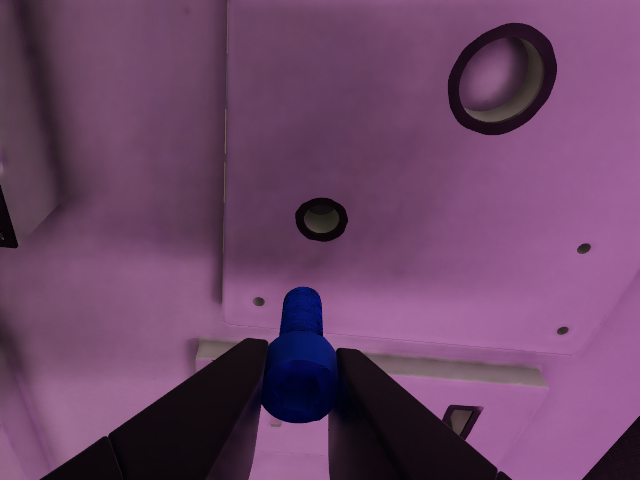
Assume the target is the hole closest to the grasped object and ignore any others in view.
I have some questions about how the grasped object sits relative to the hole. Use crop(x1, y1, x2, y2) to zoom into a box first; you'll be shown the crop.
crop(100, 110, 470, 480)
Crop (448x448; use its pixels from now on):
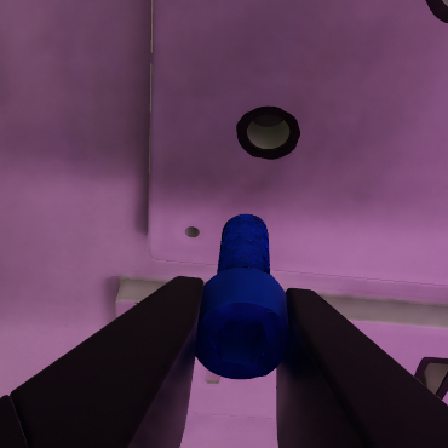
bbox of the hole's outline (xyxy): [246, 114, 290, 151]
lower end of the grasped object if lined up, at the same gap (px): (270, 198)
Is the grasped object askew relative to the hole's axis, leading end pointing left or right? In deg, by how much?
left, 1 degree
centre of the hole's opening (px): (268, 133)
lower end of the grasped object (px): (245, 234)
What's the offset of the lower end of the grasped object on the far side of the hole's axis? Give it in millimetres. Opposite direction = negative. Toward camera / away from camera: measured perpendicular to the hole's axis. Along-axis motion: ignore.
8
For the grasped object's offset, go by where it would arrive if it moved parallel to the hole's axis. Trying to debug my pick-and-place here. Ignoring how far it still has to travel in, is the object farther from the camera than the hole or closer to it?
Farther
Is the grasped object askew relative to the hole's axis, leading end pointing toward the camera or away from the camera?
away
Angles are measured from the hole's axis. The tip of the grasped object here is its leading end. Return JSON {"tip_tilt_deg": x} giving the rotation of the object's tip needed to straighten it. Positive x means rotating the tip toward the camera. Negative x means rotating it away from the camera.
{"tip_tilt_deg": 12}
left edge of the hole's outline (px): (246, 133)
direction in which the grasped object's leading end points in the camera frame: [-0.04, -0.37, 0.93]
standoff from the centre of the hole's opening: 21 mm
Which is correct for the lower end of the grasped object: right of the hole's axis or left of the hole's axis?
left
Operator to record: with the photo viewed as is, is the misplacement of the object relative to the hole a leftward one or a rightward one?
Leftward
